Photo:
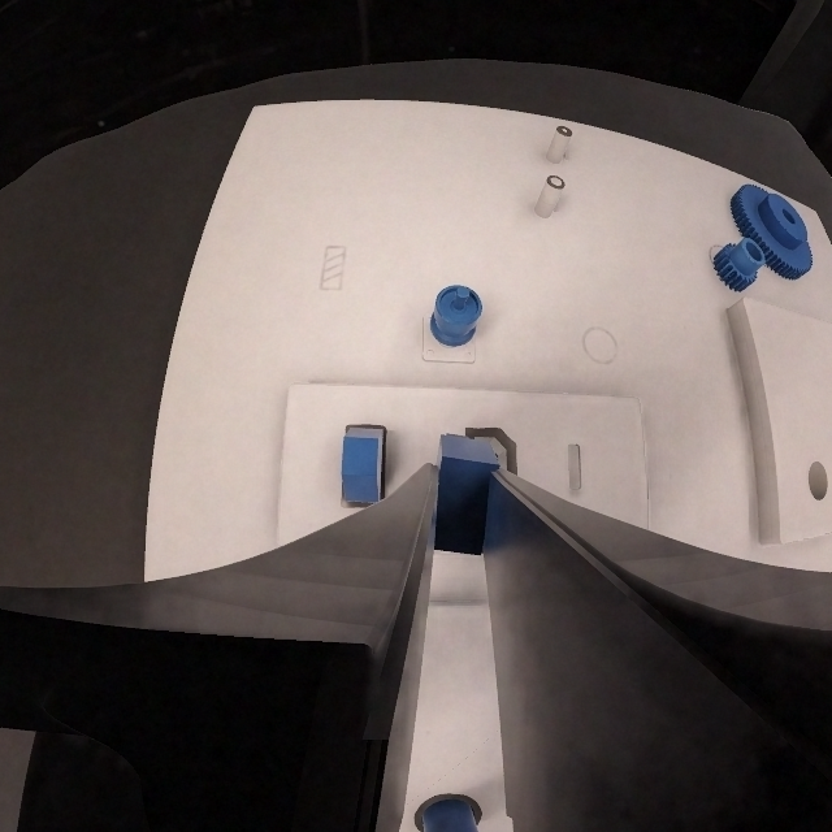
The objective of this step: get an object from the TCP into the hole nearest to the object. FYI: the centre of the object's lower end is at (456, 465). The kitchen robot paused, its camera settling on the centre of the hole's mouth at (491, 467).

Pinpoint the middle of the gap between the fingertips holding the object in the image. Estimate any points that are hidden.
(457, 479)

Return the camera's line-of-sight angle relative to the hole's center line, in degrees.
15.1°

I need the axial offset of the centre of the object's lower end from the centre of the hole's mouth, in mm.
13 mm

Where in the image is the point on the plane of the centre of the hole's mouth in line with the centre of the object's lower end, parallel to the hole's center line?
(449, 471)

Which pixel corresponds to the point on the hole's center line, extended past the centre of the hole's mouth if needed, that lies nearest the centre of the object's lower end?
(501, 460)

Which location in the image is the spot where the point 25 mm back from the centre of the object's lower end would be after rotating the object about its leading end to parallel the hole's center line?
(473, 448)

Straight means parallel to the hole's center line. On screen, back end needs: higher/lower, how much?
Higher, 27.5°

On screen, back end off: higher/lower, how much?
Lower, 27.5°

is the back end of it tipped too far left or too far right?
left

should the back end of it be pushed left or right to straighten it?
right

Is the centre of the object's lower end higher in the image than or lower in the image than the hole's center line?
lower

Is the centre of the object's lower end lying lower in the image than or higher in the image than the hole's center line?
lower

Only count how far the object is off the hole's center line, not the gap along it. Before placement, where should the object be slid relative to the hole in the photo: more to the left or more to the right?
It should be slid more to the right.
